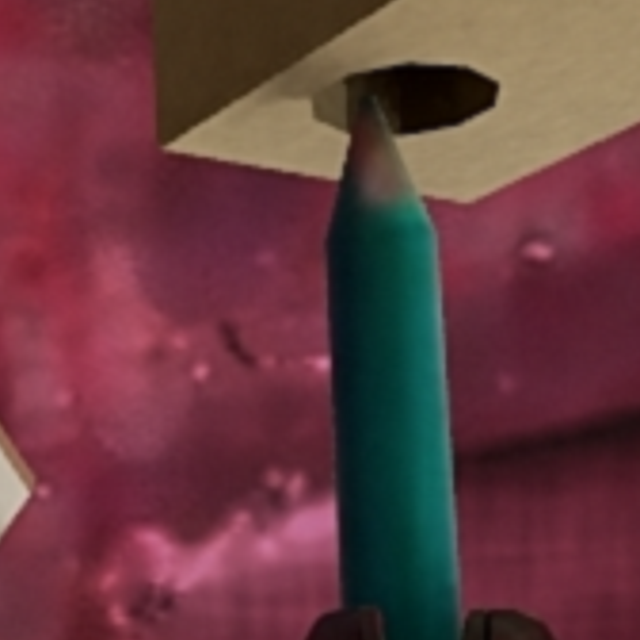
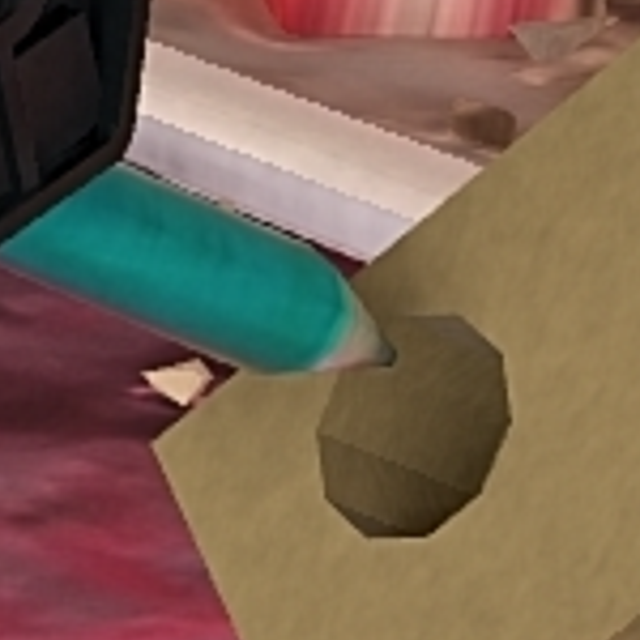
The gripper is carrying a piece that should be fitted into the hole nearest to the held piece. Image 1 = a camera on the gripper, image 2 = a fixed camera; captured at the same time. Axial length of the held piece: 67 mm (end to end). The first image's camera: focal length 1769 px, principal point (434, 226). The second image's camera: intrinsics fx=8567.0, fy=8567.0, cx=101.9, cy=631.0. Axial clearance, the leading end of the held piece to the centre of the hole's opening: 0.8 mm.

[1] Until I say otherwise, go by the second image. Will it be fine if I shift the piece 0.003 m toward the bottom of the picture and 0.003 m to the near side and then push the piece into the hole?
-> Yes. It's already straight, so go ahead.
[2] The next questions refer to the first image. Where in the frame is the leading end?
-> (368, 98)
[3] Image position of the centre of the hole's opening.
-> (405, 101)
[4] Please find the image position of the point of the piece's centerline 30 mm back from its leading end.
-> (393, 590)
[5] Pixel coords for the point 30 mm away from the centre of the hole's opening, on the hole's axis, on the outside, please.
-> (444, 578)
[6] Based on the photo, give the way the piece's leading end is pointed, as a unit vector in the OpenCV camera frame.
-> [-0.06, -0.95, 0.31]
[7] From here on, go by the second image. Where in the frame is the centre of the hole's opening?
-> (413, 426)
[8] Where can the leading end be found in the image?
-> (390, 358)
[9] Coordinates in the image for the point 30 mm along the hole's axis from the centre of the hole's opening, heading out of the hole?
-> (51, 277)
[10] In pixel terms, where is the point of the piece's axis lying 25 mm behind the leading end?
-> (84, 226)
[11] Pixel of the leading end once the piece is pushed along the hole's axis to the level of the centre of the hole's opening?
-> (399, 361)
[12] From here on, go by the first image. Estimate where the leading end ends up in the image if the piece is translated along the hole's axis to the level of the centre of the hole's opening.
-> (367, 86)
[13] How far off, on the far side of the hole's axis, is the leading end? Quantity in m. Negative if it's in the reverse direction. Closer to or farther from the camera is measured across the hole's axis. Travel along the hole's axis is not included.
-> -0.003
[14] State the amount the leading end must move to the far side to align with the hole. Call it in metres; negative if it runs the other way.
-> 0.003
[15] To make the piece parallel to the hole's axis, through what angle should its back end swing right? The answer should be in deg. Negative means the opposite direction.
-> 1
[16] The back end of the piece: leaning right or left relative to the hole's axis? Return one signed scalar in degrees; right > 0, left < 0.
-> -1
